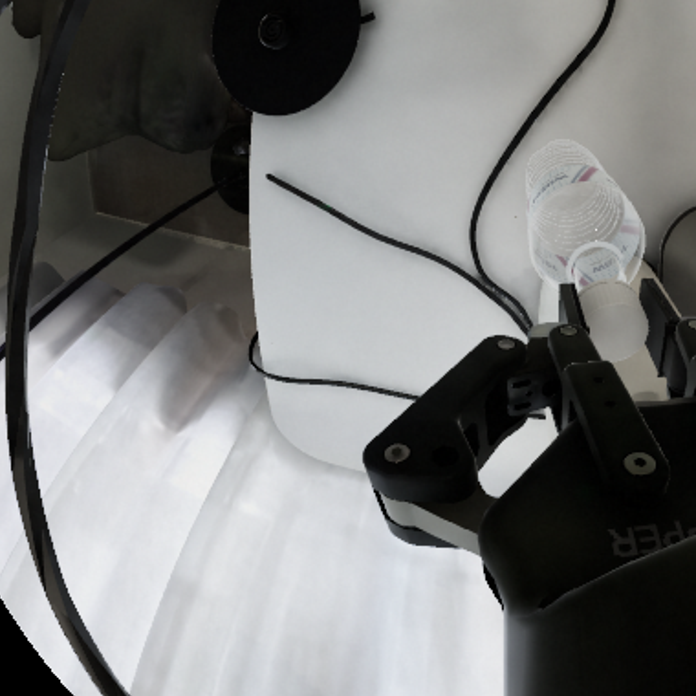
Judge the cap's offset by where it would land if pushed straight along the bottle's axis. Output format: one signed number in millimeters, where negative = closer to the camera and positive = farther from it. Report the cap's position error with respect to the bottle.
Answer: -1.6
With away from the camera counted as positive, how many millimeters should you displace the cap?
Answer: 1.6 mm
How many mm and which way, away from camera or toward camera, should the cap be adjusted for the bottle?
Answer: 1.6 mm away from the camera.
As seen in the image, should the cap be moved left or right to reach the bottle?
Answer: Right
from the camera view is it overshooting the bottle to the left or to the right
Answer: to the left
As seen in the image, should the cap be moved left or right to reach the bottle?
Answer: Right
